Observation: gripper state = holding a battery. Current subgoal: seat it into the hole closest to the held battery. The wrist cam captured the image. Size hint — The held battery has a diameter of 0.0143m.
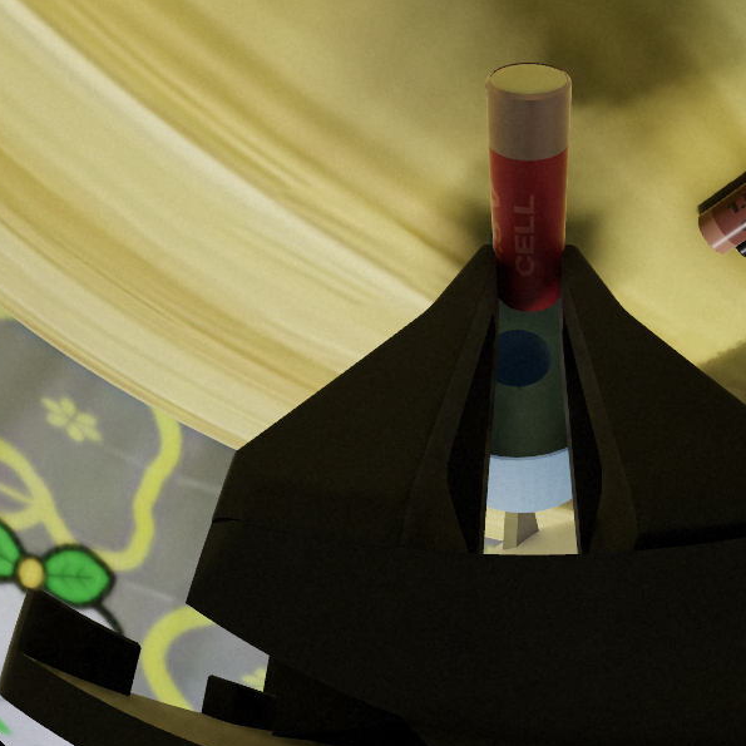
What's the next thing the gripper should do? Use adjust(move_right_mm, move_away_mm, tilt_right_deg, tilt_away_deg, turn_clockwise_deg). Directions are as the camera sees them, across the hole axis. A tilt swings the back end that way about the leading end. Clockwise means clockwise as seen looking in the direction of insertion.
adjust(-3.1, -2.0, 0, -6, 0)
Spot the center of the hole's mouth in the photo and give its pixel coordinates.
(517, 357)
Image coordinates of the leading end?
(529, 292)
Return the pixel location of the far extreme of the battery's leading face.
(528, 271)
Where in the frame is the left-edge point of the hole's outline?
(483, 357)
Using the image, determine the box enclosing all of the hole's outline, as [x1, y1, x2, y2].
[483, 329, 551, 386]
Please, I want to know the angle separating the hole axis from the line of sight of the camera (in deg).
31.5
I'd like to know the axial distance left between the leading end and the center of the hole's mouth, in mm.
23.8
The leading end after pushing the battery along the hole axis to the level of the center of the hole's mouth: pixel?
(529, 350)
